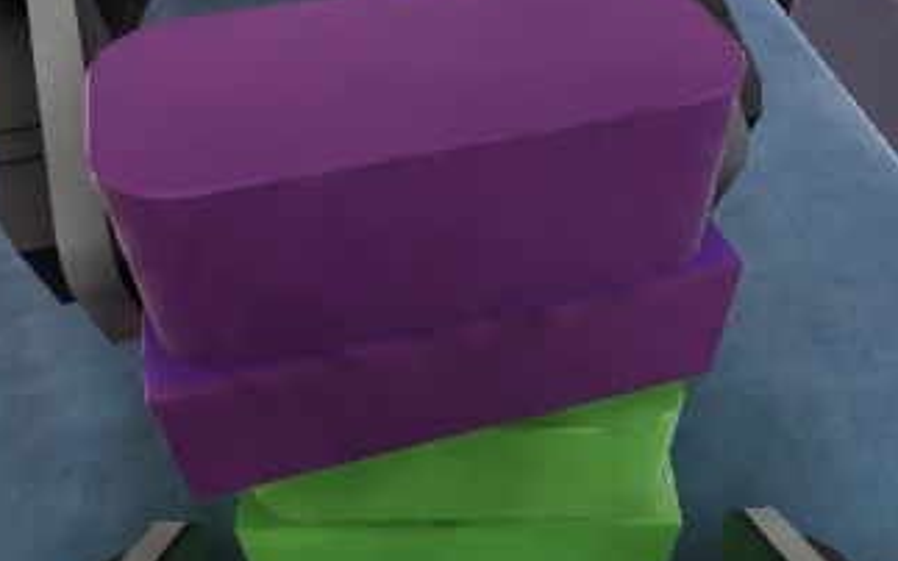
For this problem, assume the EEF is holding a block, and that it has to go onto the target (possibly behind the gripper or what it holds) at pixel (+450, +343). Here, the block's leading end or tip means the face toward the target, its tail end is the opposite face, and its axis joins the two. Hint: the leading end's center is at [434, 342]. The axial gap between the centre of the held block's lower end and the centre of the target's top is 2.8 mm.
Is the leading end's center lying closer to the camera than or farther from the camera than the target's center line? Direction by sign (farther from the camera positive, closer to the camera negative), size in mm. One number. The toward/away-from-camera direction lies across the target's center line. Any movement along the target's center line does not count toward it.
-2.0
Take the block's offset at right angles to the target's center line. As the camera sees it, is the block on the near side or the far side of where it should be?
the near side
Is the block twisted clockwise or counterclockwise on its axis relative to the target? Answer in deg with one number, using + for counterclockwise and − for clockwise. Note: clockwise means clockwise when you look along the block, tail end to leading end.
16
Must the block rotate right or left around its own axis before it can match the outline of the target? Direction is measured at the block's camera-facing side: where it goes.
Left
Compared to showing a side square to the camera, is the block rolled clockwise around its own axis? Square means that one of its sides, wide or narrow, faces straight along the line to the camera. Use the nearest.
No
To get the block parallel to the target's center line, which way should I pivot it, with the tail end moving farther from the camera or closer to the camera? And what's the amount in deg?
Closer, 1 degree
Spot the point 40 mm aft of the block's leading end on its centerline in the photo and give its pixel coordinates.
[418, 66]
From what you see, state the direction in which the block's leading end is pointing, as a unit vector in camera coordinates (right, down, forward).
[0.02, 0.68, 0.73]
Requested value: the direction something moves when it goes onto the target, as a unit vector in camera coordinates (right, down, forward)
[0.02, 0.66, 0.75]
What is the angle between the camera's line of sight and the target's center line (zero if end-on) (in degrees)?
41 degrees
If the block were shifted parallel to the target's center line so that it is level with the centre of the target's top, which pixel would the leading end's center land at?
[435, 355]
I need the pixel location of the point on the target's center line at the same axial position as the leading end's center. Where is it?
[449, 329]
